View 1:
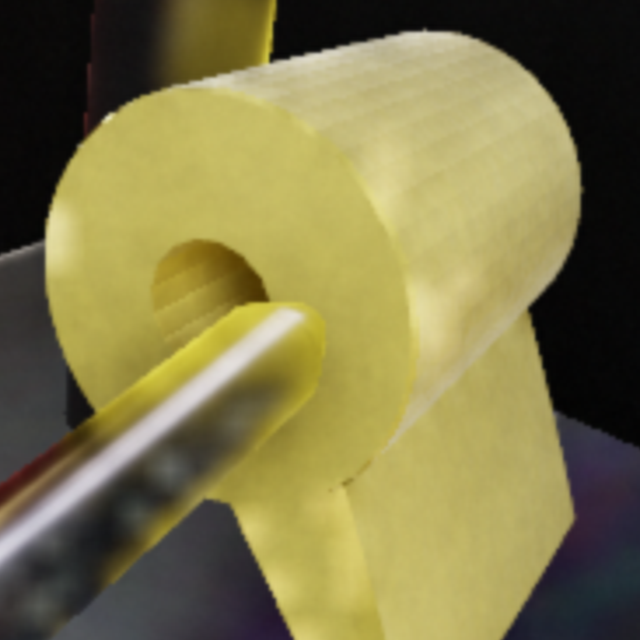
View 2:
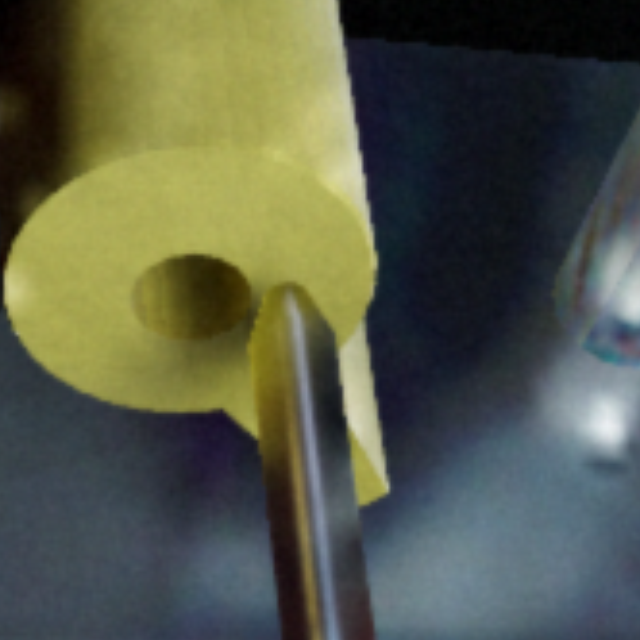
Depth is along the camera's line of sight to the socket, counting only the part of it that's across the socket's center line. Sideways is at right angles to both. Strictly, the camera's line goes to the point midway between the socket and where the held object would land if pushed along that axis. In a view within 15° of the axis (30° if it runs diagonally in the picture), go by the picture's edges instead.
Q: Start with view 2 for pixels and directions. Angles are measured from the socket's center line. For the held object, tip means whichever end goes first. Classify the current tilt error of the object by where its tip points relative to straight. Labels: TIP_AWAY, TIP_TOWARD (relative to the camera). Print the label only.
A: TIP_TOWARD
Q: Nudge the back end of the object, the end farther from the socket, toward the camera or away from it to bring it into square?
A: Toward the camera
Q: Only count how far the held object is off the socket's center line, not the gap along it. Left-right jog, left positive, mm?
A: 8.6 mm
